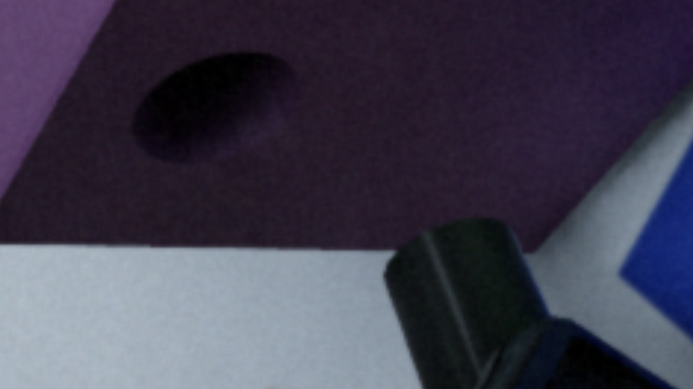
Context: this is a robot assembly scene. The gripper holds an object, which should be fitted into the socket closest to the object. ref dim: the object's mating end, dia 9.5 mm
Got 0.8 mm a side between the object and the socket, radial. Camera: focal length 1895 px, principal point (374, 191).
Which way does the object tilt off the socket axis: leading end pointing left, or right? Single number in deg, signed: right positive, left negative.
1
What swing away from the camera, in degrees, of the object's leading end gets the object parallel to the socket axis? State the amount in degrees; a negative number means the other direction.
0
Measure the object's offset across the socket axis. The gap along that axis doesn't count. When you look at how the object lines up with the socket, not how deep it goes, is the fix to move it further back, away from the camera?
No
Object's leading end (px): (448, 257)
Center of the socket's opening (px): (217, 109)
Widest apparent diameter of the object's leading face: 137 px
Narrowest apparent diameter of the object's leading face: 64 px
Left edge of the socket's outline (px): (135, 142)
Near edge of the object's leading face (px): (438, 225)
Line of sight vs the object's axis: 62°
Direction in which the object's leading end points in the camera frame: [-0.31, -0.80, 0.51]
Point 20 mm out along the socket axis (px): (317, 377)
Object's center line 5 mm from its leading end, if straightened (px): (476, 321)
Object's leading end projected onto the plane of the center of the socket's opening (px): (396, 134)
